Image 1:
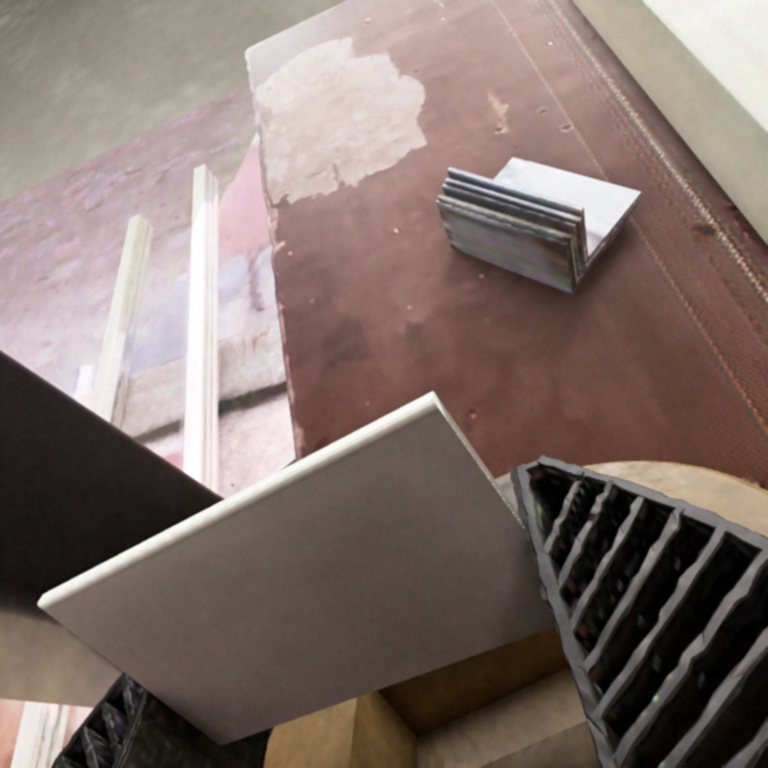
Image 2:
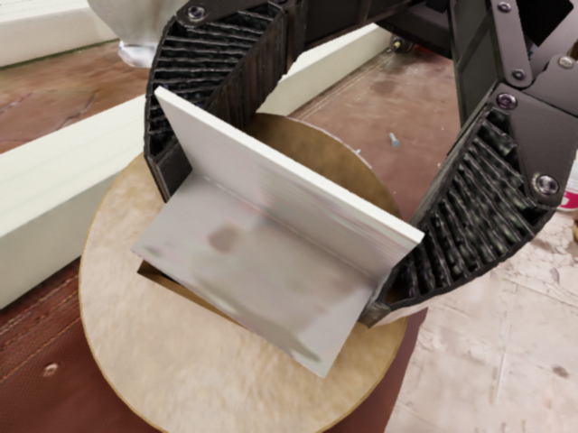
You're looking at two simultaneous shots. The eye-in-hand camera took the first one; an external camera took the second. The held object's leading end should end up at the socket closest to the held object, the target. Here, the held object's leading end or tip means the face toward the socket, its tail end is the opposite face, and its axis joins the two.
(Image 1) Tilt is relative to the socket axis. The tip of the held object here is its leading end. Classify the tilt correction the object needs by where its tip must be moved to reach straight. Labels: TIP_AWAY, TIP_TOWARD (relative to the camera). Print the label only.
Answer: TIP_TOWARD
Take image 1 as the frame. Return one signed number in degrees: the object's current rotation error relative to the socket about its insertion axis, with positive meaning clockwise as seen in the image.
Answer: 6
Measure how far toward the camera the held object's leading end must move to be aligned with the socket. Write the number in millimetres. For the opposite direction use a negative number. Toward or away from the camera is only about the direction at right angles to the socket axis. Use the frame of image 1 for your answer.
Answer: -0.3
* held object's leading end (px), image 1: (387, 601)
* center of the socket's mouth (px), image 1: (498, 667)
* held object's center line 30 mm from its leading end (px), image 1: (268, 469)
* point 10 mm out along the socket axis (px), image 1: (467, 625)
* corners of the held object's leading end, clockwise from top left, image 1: (264, 591), (541, 467), (585, 617), (221, 746)
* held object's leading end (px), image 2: (255, 263)
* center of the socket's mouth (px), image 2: (241, 268)
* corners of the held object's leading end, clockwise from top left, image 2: (198, 167), (381, 275), (323, 379), (132, 252)
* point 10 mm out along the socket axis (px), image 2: (235, 266)
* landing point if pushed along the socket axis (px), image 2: (265, 268)
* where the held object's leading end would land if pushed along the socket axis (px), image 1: (465, 699)
